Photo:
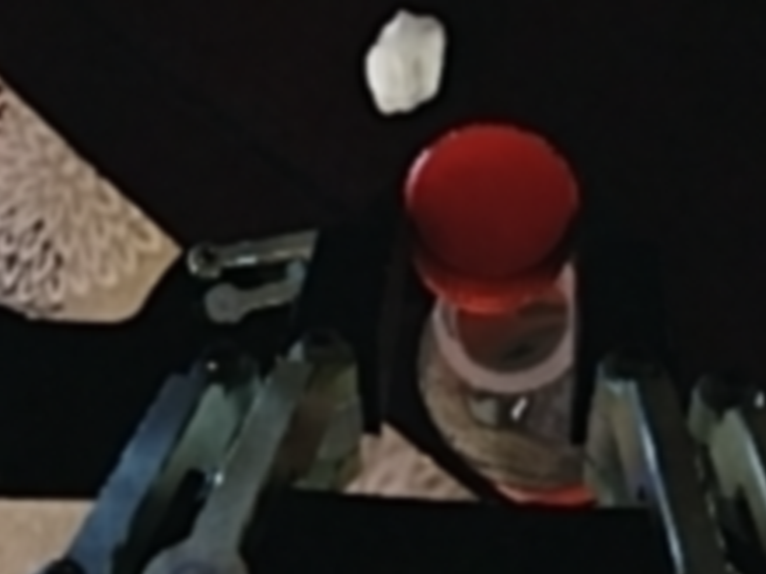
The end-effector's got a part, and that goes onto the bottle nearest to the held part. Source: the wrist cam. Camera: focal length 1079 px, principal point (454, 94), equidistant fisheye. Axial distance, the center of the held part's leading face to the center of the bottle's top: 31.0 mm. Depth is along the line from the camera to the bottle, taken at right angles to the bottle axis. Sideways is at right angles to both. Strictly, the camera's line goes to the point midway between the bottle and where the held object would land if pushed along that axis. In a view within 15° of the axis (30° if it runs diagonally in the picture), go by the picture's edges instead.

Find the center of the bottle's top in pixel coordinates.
(510, 315)

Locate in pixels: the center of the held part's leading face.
(490, 233)

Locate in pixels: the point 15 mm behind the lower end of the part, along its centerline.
(491, 204)

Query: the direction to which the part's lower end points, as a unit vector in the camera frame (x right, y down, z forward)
[0.02, 0.45, 0.89]

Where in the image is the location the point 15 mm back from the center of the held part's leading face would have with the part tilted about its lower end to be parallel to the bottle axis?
(475, 204)

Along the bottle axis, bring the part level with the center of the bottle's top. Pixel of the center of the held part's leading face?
(514, 282)

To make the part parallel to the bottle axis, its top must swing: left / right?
left

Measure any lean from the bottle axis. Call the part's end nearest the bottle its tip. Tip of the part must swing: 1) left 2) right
2

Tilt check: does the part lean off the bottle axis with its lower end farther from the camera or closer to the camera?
farther

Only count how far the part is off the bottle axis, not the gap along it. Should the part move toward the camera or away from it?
toward

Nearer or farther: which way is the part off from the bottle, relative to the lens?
Farther
